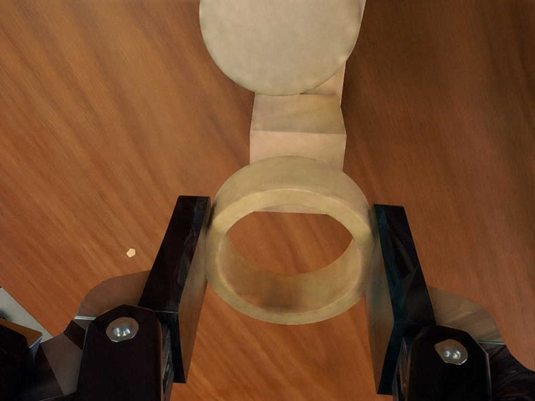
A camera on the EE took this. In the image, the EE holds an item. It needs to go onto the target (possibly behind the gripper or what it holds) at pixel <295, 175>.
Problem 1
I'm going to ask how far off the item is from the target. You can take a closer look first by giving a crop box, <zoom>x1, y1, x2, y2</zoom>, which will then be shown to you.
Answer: <zoom>150, 70, 450, 370</zoom>
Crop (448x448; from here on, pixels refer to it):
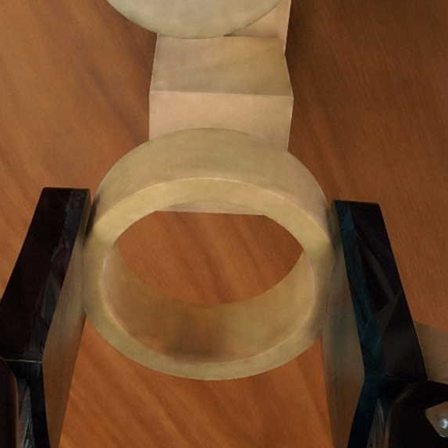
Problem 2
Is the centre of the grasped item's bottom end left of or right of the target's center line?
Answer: Left
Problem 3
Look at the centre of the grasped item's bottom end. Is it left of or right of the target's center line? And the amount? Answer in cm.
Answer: 0.2 cm left
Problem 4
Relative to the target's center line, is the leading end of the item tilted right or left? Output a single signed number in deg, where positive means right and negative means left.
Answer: 1
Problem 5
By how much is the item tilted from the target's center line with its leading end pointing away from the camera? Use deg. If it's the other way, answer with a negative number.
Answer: 0
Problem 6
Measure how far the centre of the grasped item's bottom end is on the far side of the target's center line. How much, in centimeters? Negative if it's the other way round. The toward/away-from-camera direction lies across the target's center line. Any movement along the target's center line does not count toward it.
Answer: -0.3
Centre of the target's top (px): (217, 157)
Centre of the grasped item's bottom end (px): (209, 230)
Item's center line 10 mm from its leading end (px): (208, 268)
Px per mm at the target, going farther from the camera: 4.2
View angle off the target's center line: 31 degrees
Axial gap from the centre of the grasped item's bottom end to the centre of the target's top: 2.9 cm
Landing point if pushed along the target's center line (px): (209, 144)
